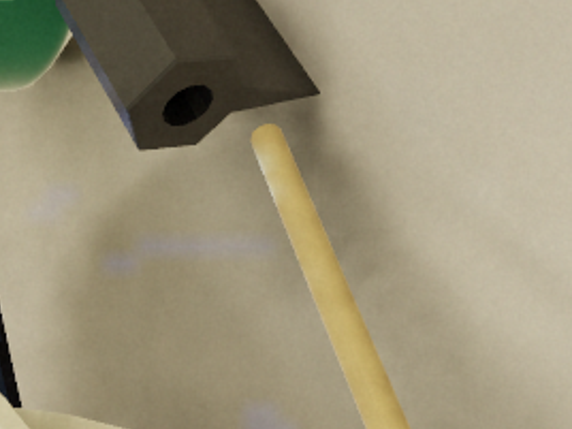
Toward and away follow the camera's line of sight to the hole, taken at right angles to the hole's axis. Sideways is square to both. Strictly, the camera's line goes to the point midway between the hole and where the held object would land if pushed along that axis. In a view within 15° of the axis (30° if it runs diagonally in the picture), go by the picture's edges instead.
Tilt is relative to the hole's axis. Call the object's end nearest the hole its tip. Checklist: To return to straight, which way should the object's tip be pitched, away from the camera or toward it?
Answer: The tip should be pitched 15° toward the camera.
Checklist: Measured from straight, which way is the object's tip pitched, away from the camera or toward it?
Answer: The tip is pitched 15° away from the camera.
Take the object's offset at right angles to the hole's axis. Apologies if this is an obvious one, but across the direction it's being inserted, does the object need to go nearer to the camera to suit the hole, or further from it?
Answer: nearer
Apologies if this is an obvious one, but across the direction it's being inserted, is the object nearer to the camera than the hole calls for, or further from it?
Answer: further
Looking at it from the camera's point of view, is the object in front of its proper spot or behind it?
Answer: behind
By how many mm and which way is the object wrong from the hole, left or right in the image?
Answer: 6.9 mm right
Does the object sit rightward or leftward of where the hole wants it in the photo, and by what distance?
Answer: Rightward, 6.9 mm
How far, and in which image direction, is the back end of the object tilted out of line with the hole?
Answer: 7° to the left
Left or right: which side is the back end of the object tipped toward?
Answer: Left
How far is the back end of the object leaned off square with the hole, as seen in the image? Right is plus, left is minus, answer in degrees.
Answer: -7°
